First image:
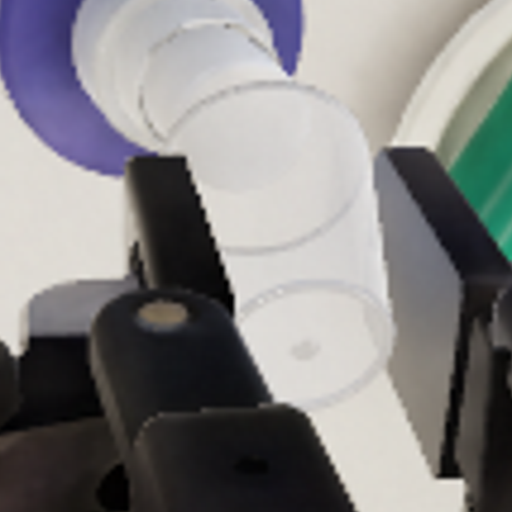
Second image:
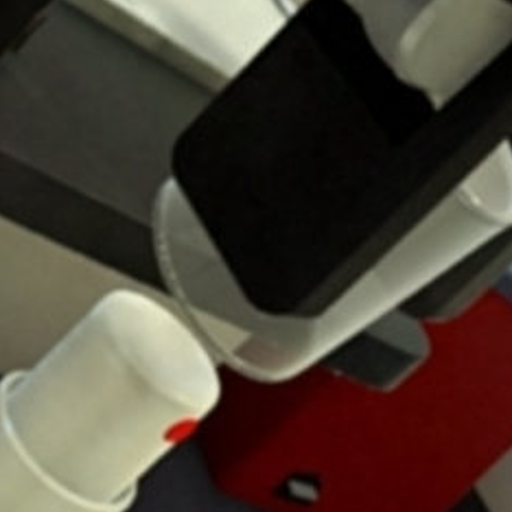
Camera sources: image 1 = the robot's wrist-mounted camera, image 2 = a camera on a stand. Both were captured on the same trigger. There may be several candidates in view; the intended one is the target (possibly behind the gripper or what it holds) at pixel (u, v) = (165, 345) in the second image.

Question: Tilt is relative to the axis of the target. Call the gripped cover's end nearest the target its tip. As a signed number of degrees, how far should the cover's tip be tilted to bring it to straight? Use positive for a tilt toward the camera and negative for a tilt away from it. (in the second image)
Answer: +14.3°
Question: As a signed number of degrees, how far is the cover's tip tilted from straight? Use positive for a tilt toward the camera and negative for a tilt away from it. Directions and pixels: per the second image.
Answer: -14.3°
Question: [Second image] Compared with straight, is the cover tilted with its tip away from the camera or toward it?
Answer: It's tilted with its tip away from the camera.
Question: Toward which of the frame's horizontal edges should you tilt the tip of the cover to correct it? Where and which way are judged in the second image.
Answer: Toward the bottom edge
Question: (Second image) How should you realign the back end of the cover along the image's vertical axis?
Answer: Tilt it up
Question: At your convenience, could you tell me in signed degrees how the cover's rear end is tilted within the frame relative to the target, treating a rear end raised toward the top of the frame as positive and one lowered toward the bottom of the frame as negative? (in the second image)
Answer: -12.3°
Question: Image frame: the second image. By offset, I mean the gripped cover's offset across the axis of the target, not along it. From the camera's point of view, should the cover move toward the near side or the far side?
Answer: Toward the far side.
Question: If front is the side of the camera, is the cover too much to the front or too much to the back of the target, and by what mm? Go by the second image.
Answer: Too much to the front, 1.8 mm.
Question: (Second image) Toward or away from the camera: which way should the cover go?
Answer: Away from the camera
